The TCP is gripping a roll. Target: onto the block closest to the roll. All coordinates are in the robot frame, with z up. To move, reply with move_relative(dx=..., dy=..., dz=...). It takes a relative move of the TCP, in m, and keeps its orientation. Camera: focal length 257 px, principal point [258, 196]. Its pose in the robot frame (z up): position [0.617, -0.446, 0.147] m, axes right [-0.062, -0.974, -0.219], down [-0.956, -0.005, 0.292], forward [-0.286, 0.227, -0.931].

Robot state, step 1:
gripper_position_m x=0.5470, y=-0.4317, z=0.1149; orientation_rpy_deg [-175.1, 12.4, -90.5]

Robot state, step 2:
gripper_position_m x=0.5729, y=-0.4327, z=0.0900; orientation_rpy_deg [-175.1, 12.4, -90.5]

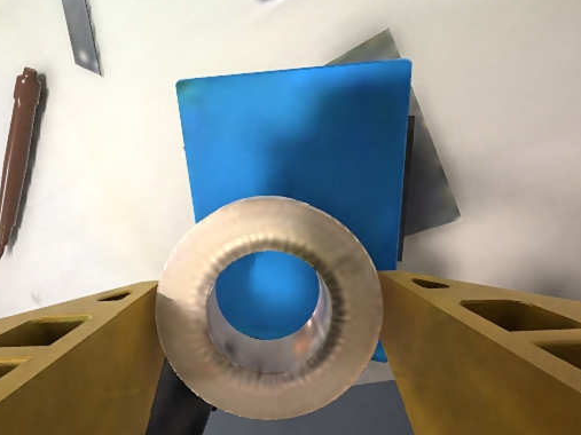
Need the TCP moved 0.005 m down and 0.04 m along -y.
move_relative(dx=0.0000, dy=-0.0400, dz=-0.0050)
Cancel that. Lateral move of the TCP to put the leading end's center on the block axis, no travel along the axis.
move_relative(dx=0.0100, dy=-0.0047, dz=0.0000)
